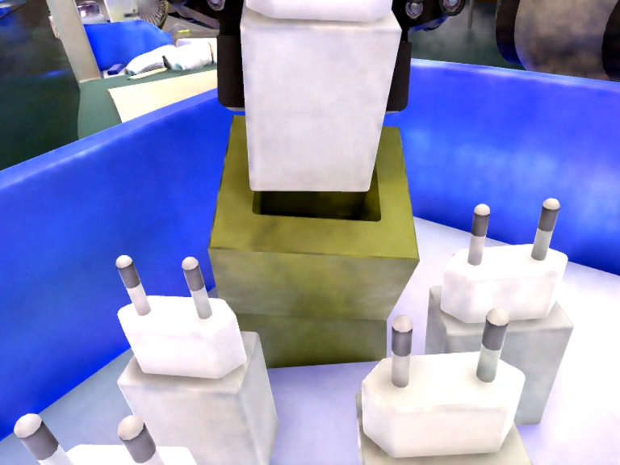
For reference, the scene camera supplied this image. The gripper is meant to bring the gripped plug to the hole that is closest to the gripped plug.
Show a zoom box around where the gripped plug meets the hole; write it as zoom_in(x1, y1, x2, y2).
zoom_in(140, 0, 460, 320)
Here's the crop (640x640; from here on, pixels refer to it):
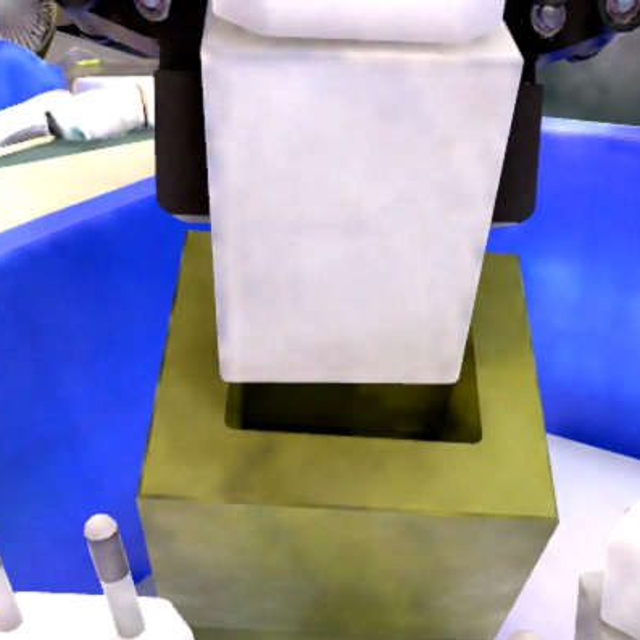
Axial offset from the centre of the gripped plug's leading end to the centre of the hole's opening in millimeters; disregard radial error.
6.5 mm
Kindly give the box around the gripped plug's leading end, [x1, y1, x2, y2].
[219, 296, 459, 386]
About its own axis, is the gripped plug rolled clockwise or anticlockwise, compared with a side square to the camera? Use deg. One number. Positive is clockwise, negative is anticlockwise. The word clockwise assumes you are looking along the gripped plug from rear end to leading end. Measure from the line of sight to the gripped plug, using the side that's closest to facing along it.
-5
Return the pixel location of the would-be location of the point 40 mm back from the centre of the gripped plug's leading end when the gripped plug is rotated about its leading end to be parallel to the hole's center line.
[360, 115]
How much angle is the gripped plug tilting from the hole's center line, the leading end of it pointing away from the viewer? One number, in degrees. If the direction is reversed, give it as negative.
-9
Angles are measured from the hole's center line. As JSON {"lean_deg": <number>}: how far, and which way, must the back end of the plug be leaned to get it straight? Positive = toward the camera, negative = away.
{"lean_deg": 9}
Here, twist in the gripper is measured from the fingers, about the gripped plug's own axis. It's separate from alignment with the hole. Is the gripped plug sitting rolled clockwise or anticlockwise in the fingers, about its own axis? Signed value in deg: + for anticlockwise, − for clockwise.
0
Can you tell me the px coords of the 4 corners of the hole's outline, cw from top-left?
[238, 305], [471, 321], [483, 444], [223, 428]
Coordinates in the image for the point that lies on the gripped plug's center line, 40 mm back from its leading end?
[353, 91]
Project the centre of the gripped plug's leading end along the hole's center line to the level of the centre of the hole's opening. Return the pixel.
[334, 366]
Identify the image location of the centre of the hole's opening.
[355, 371]
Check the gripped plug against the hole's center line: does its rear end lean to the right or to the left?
left
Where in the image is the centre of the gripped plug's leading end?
[337, 339]
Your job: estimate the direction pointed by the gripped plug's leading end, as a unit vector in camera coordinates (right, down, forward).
[-0.06, 0.69, 0.72]
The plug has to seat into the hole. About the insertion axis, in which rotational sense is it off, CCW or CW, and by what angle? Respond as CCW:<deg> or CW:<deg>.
CCW:4
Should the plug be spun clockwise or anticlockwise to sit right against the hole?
clockwise
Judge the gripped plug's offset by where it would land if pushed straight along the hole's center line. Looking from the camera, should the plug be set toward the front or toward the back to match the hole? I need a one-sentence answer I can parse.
It should be set toward the front.
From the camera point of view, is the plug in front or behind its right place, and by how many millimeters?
Behind, 0.6 mm
